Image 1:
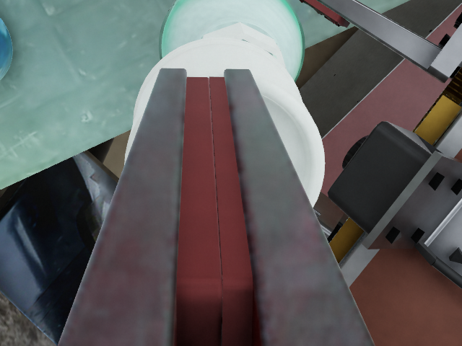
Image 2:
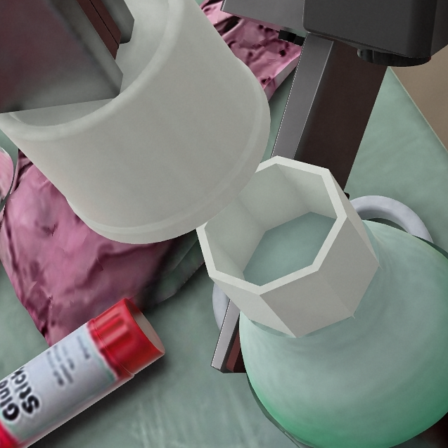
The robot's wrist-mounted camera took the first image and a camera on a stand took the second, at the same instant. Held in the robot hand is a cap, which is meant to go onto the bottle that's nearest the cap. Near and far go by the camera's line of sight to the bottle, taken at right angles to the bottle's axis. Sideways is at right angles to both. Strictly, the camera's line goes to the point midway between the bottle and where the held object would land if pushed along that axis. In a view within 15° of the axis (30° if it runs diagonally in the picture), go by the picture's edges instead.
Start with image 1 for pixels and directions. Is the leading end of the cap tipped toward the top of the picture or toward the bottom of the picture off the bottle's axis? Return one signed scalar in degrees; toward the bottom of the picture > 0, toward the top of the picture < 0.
1

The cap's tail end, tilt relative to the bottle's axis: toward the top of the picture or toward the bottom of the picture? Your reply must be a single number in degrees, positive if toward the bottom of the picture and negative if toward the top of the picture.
-1

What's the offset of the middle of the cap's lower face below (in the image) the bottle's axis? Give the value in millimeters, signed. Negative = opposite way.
-1.9

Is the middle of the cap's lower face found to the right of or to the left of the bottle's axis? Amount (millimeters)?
left, 5.6 mm

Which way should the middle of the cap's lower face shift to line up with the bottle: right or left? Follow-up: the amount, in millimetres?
right, 5.6 mm

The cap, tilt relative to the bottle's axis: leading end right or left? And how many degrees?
left, 1 degree
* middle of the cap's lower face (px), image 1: [218, 120]
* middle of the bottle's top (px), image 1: [239, 86]
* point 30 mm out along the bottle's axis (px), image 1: [247, 126]
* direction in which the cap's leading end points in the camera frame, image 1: [-0.06, -0.38, 0.92]
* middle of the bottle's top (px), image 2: [268, 223]
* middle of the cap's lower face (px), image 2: [169, 151]
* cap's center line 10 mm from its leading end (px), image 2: [136, 112]
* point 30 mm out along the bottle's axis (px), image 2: [190, 123]
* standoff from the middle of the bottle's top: 31.8 mm
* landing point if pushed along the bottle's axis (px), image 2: [255, 254]
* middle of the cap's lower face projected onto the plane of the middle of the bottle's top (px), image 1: [216, 79]
